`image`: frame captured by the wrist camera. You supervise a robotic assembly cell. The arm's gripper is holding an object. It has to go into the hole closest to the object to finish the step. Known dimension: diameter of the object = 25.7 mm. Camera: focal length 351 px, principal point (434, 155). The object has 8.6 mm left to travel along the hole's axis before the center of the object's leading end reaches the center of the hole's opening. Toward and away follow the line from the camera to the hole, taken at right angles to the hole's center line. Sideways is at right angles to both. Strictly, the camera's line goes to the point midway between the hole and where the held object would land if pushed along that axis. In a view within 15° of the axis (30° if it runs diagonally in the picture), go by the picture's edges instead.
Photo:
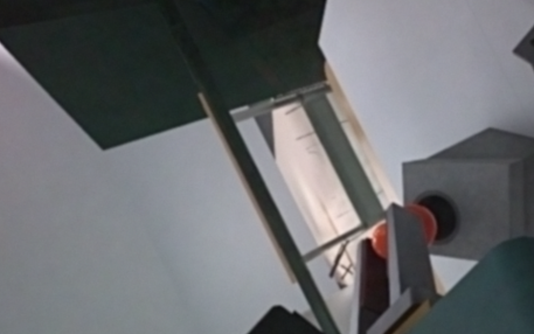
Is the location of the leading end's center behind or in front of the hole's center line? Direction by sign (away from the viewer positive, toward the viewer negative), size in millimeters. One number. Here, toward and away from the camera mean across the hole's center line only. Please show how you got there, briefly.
Leading end at (419, 224), hole at (434, 217)
Gap along the axis ≈ 8.6 mm
Pushed straight in, it lands at (426, 221)
Its miss has a component of 8.9 px away from the viewer
Scale that way ≈ 1.47 px/mm
Offset = 8.9 / 1.47 = 6.1 mm
Answer: 6.1

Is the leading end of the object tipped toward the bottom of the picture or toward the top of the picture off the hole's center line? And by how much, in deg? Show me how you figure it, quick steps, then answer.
Leading end at (419, 224)
30 mm back along its center line: (390, 239)
If it were straight, that would be at (390, 240)
The difference has a component of 0.5 px toward the top of the picture
At about 2.05 px/mm, that's 0.5 / 2.05 = 0.2 mm
Its back end leans asin(0.2 / 30) = 0° that way
Answer: 0°
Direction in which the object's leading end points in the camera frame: [0.44, -0.06, 0.90]
